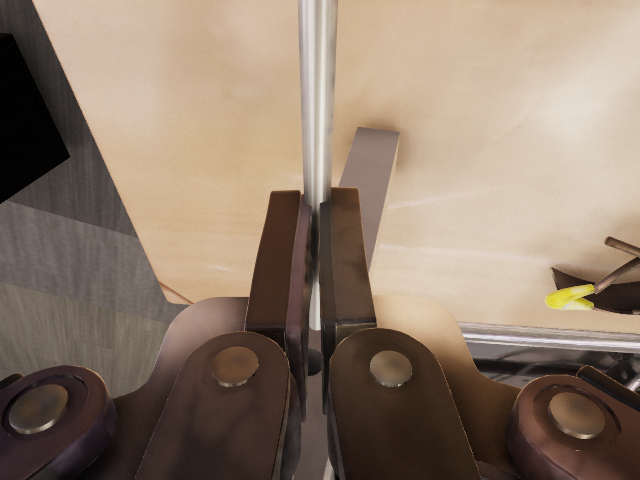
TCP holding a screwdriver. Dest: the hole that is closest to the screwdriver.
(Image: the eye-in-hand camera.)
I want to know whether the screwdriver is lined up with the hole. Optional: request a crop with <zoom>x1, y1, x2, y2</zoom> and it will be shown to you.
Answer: <zoom>220, 260, 390, 430</zoom>
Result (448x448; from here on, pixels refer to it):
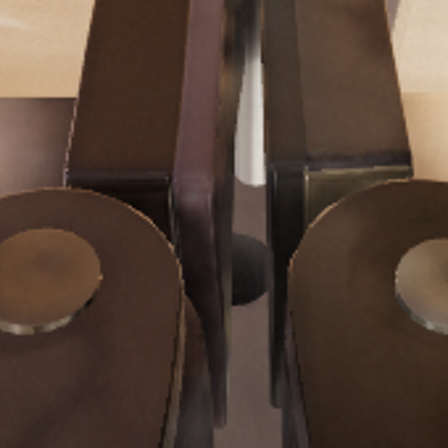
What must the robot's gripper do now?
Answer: Swing the screwdriver's back end 3 degrees closer to the camera, pivoting on its leading end. Shift the screwdriver 3 mm left. Then guide it straight in.
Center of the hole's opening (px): [234, 268]
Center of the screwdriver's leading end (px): [256, 168]
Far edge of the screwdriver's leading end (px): [254, 148]
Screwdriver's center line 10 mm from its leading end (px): [253, 101]
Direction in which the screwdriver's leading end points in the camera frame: [0.02, 0.70, 0.71]
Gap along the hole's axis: 20 mm
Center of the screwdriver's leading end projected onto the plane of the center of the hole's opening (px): [261, 267]
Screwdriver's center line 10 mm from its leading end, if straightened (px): [253, 107]
